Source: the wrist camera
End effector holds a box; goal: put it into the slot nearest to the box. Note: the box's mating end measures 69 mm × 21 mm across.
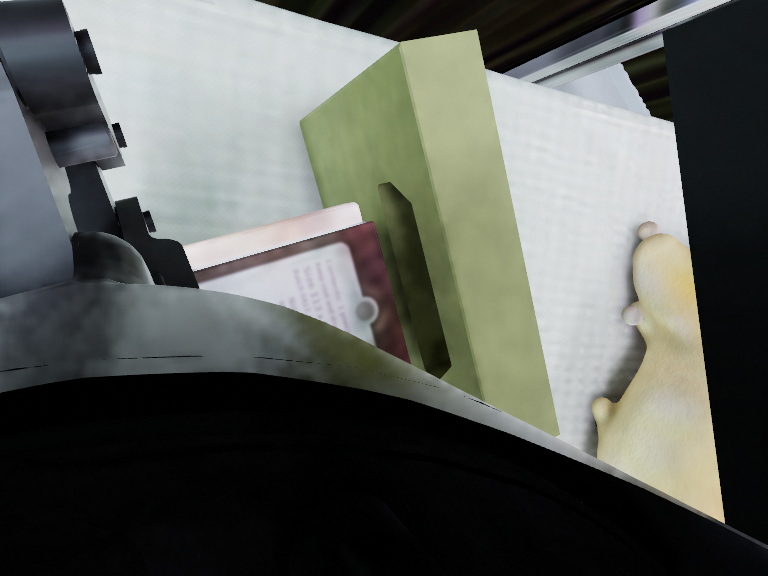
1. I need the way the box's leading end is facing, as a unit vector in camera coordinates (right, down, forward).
[0.87, -0.31, 0.38]
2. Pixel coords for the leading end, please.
[382, 296]
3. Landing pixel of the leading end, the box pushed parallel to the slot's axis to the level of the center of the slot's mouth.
[401, 289]
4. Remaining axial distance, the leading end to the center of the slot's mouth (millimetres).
8 mm
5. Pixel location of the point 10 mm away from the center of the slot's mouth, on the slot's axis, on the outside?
[390, 294]
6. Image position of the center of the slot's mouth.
[416, 284]
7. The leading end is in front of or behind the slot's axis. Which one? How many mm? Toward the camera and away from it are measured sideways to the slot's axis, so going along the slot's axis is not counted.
behind, 13 mm
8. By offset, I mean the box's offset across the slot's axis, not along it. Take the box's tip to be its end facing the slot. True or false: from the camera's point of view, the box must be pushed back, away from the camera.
False
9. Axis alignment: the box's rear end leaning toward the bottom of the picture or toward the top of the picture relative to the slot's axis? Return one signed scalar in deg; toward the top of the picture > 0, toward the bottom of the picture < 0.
0
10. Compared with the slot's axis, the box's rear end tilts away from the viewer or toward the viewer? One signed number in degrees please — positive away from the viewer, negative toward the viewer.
-1
